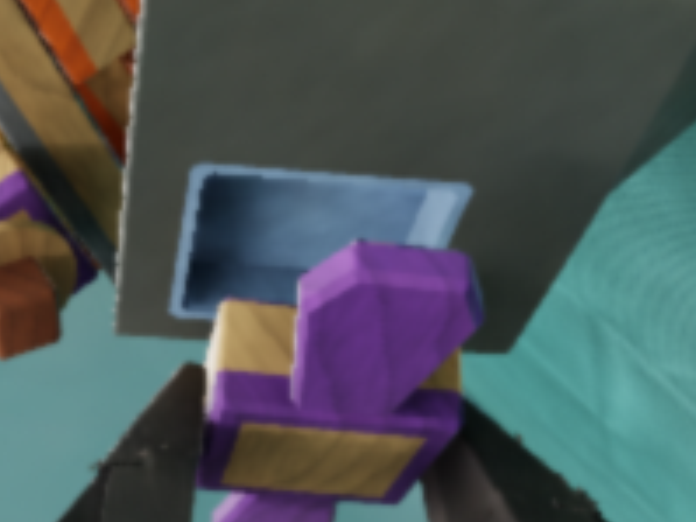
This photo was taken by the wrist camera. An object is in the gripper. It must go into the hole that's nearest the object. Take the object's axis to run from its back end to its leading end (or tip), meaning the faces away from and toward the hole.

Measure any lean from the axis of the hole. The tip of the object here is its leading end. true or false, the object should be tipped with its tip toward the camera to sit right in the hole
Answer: false

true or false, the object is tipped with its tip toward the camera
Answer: true

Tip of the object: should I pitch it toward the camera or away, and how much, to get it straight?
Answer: Away, 2.7°

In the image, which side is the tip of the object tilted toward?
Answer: Right

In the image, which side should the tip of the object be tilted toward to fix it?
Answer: Left

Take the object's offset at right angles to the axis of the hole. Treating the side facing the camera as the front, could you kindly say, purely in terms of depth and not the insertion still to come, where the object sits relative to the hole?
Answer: Behind it

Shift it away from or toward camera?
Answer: Toward
